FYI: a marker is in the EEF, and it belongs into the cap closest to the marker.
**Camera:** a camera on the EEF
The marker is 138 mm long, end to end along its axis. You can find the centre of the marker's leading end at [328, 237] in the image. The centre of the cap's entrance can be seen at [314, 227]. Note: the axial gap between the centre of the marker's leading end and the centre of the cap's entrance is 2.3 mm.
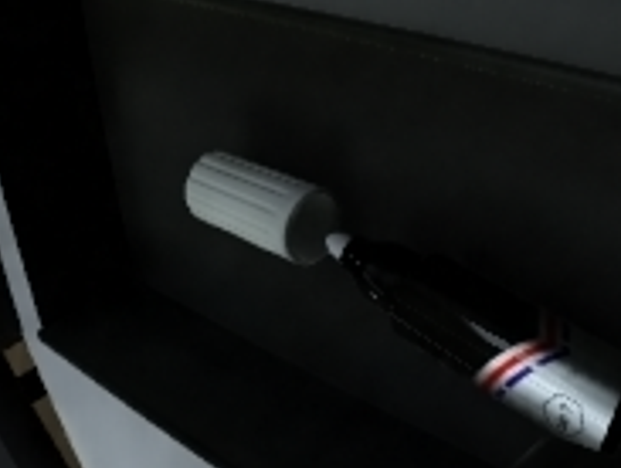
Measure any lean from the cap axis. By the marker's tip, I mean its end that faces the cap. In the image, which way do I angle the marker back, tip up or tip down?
Tip down

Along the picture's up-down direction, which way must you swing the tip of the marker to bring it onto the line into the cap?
Downward

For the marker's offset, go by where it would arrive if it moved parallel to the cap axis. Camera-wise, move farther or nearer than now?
Nearer

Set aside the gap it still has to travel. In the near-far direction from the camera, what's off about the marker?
It's too far from the camera.

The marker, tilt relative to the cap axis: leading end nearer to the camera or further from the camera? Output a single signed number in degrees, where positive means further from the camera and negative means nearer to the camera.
-4
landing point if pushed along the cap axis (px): [318, 233]
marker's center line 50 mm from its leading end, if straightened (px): [582, 337]
